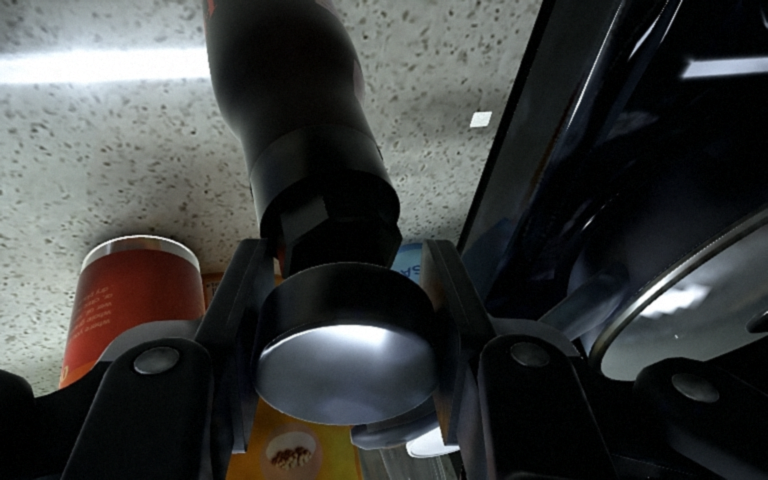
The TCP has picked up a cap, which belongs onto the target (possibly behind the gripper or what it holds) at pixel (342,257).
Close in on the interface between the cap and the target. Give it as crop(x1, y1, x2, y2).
crop(110, 110, 430, 430)
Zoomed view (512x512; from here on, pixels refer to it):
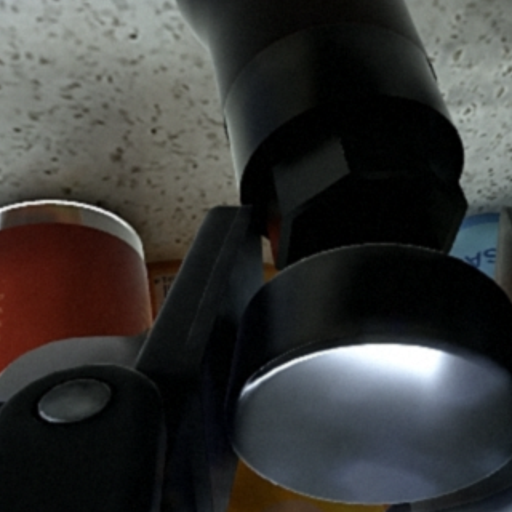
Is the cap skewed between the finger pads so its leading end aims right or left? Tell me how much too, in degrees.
0°
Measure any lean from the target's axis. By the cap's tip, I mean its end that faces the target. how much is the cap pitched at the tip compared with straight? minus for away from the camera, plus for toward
-11°
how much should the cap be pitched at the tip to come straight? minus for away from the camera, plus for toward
+11°
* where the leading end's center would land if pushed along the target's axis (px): (350, 228)
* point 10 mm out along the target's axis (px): (390, 297)
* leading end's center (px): (381, 338)
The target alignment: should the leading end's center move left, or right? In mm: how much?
right, 2.5 mm
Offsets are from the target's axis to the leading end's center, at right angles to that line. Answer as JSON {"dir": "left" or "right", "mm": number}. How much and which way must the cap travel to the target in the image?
{"dir": "right", "mm": 2.5}
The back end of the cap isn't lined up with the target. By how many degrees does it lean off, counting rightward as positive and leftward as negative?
-12°
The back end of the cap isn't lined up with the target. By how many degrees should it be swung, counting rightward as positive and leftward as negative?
+12°
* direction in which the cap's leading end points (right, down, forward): [-0.06, -0.66, 0.75]
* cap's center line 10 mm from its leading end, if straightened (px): (403, 416)
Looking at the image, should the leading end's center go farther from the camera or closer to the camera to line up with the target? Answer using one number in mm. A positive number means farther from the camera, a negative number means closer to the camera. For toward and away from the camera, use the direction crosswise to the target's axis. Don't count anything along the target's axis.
3.1
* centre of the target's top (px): (372, 236)
